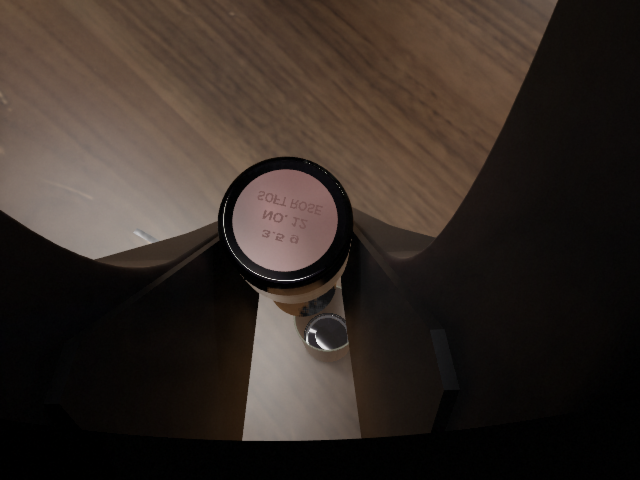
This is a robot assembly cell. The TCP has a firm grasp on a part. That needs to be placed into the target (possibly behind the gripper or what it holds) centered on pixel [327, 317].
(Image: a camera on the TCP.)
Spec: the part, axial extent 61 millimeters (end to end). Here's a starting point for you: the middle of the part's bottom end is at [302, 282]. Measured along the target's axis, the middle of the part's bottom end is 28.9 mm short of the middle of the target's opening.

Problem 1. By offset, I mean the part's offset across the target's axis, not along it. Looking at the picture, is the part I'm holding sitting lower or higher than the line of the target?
higher
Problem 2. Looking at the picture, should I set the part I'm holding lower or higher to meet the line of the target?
lower
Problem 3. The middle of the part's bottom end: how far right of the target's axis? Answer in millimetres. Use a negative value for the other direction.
-5.7
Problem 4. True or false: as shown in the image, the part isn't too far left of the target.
False
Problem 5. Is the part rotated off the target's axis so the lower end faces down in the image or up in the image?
up
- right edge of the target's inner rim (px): [359, 317]
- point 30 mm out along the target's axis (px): [326, 300]
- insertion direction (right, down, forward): [0.02, 0.26, 0.97]
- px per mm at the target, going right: 3.6
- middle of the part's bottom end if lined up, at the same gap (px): [326, 300]
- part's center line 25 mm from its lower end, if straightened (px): [296, 258]
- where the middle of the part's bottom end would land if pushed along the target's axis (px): [306, 302]
